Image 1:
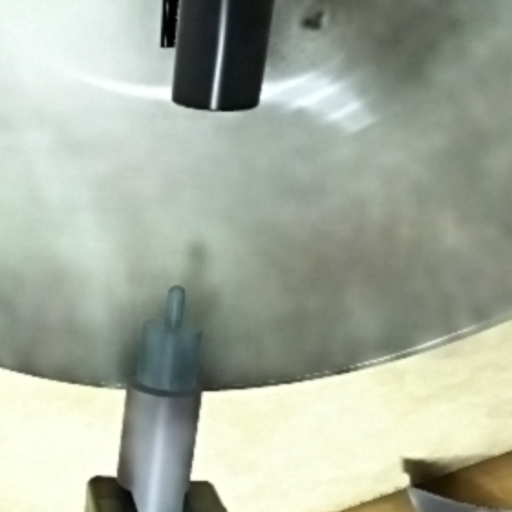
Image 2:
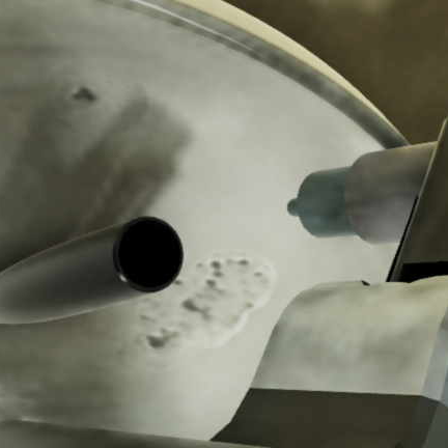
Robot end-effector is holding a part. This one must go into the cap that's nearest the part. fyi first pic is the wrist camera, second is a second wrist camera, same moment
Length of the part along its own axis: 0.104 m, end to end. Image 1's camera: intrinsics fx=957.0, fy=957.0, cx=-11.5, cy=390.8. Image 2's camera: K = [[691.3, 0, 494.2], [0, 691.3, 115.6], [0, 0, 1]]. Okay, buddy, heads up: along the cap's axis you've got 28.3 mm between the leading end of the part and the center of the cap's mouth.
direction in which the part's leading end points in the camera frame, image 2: [-0.84, 0.15, 0.52]
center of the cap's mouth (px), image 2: (150, 253)
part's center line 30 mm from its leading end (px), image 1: (155, 460)
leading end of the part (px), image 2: (290, 208)
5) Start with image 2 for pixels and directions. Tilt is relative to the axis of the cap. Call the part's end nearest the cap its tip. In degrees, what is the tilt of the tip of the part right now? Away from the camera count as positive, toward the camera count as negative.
+4°
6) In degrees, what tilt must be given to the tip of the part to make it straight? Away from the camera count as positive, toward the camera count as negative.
-4°
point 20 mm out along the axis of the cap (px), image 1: (198, 238)
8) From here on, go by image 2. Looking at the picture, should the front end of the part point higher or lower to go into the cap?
lower
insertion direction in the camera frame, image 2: [-0.85, 0.29, 0.45]
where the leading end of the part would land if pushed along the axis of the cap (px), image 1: (198, 100)
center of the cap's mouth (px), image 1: (214, 103)
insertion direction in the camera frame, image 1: [0.01, -0.89, -0.45]
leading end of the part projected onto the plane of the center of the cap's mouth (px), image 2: (166, 247)
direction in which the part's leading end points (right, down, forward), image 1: [0.06, -0.95, -0.32]
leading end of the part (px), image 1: (177, 285)
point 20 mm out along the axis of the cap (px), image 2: (235, 226)
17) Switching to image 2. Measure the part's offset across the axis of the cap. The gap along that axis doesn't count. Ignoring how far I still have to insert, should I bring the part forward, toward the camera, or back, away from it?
I should bring it forward.
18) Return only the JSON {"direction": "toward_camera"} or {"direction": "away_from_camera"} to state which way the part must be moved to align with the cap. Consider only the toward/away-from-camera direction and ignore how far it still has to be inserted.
{"direction": "toward_camera"}
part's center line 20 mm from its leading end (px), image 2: (396, 195)
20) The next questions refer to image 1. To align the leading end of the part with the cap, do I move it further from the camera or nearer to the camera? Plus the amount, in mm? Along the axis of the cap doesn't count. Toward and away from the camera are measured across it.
nearer, 2 mm
